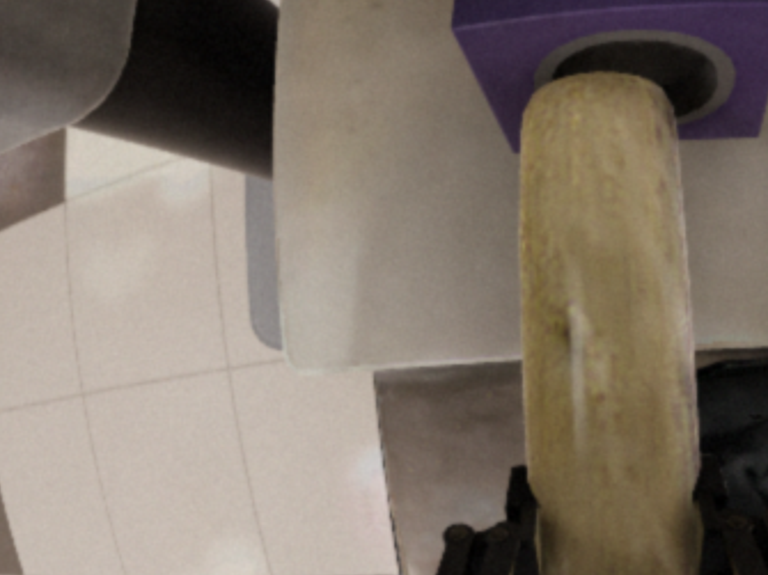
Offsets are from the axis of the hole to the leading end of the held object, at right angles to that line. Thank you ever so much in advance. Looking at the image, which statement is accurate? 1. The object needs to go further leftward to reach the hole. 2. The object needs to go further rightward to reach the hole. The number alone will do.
2
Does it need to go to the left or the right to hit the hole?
right
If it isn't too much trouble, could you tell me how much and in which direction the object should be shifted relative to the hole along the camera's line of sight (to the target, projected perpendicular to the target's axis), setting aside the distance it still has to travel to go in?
4.0 mm toward the camera
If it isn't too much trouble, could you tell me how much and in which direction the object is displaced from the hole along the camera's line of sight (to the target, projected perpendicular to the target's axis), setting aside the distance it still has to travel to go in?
4.0 mm away from the camera
